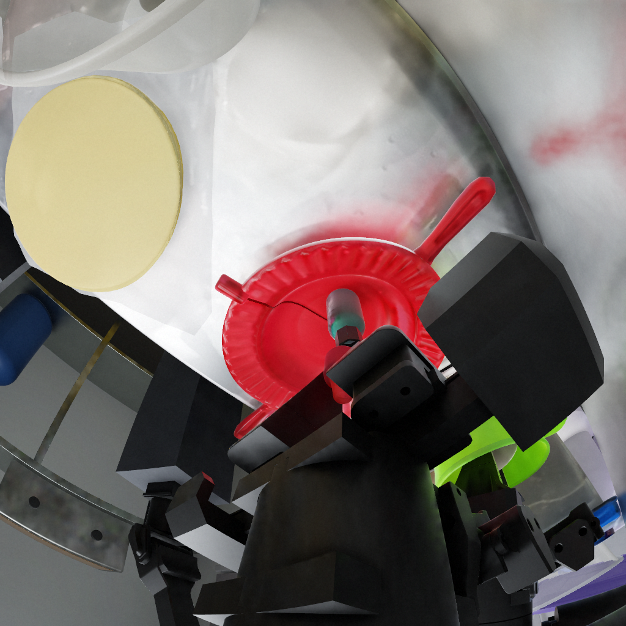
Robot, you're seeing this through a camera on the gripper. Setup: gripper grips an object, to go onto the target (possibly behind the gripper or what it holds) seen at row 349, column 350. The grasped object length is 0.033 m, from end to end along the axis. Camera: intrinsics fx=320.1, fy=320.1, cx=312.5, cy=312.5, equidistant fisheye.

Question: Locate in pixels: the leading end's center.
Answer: [343, 360]
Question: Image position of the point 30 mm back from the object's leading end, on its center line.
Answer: [344, 392]
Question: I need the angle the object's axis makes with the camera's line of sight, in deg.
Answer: 32°
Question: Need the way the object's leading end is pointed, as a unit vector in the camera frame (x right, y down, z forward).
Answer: [0.06, -0.40, 0.91]
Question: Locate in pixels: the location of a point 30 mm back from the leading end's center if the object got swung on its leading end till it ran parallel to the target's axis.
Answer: [349, 400]
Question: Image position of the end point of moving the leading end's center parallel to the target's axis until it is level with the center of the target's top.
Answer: [341, 349]
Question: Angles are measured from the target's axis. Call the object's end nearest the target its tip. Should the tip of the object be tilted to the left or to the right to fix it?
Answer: The tip should be tilted to the left.
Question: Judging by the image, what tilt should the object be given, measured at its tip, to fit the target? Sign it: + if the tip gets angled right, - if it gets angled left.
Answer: -3°
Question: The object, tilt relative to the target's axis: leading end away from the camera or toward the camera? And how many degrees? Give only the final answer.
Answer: away, 11°
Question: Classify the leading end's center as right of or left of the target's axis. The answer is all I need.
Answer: left
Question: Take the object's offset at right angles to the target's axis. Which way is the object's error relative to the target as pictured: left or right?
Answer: Left
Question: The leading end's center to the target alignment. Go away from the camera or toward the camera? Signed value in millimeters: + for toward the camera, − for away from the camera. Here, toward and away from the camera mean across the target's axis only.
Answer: -1.4
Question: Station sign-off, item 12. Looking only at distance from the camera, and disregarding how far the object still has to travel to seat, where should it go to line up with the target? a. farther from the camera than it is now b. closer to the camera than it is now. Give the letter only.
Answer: a
